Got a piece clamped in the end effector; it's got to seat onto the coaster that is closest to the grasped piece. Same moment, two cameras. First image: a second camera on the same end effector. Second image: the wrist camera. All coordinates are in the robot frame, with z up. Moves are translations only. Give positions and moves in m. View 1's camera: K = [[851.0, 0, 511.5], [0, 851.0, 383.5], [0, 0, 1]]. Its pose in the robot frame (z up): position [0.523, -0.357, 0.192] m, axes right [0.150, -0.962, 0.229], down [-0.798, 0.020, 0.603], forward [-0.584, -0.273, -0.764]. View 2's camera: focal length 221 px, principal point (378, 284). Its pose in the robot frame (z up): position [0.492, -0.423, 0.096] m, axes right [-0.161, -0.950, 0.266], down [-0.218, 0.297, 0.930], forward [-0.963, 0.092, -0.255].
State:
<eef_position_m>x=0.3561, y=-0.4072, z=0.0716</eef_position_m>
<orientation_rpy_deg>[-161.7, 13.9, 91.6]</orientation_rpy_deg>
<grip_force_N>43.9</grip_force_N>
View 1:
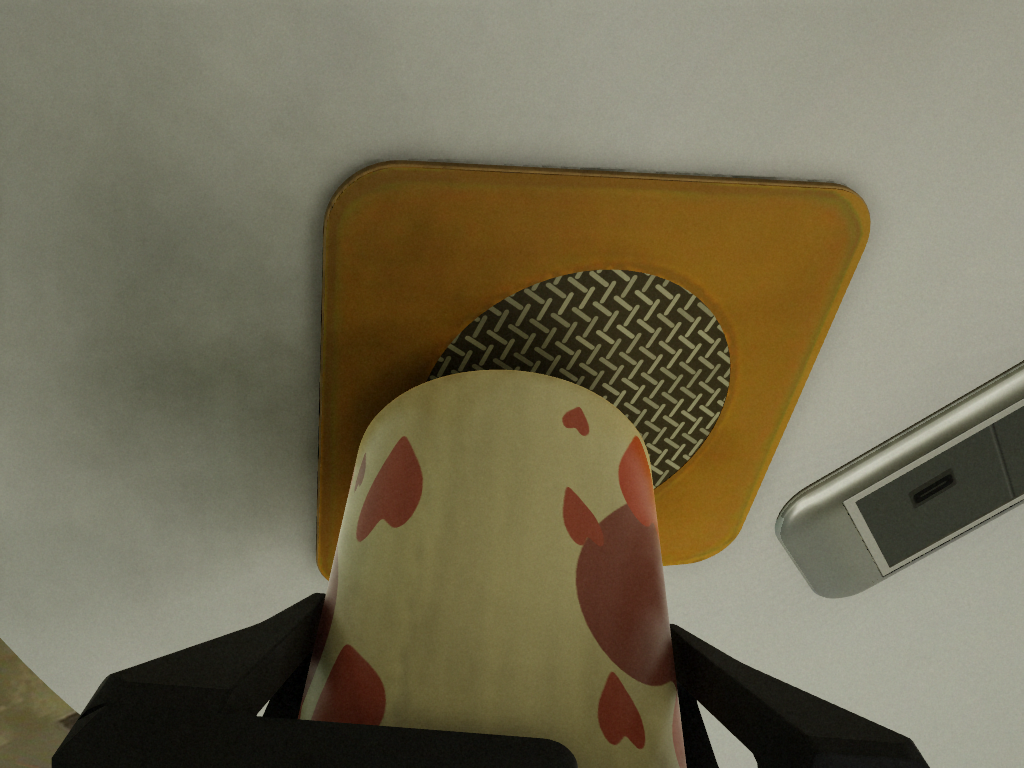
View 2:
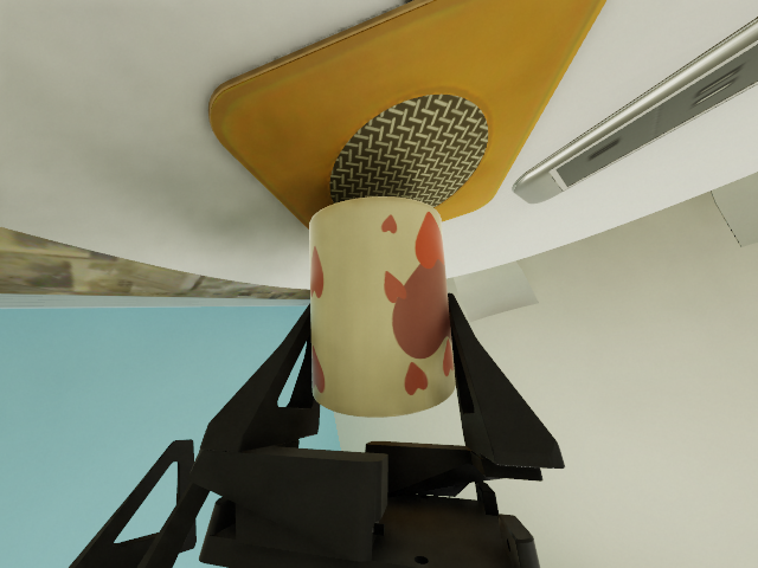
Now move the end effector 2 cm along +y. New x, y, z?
x=0.3561, y=-0.3872, z=0.0716
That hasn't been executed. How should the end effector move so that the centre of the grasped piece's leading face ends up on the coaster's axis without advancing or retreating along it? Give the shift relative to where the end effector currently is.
x=0.0018, y=-0.0278, z=0.0000
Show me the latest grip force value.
43.9 N
